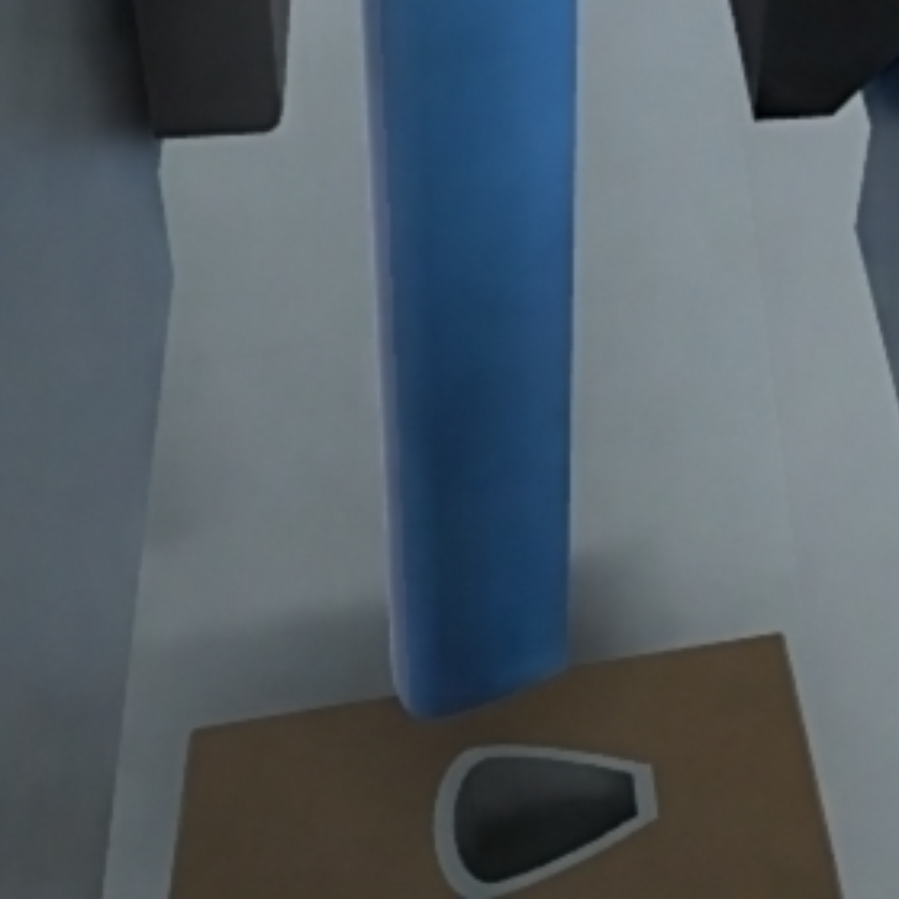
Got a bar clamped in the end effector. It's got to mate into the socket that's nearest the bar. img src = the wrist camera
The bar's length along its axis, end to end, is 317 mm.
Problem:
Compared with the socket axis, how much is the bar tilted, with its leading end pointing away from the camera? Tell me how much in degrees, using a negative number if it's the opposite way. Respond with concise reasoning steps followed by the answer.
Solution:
Leading end at [478, 655]
50 mm back along its center line: [470, 176]
If it were straight, that would be at [391, 51]
The difference has a component of 116.3 px toward the camera
At about 9.64 px/mm, that's 116.3 / 9.64 = 12.1 mm
Its tail end leans asin(12.1 / 50) = 14° that way, so its leading end points away from the camera
So: 14
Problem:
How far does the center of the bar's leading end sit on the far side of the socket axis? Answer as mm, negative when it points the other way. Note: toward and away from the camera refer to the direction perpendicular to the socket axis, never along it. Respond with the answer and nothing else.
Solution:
-8.0
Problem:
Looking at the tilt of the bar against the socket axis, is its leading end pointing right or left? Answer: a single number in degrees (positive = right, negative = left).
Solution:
-5
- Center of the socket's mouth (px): [544, 809]
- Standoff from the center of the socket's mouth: 24.9 mm
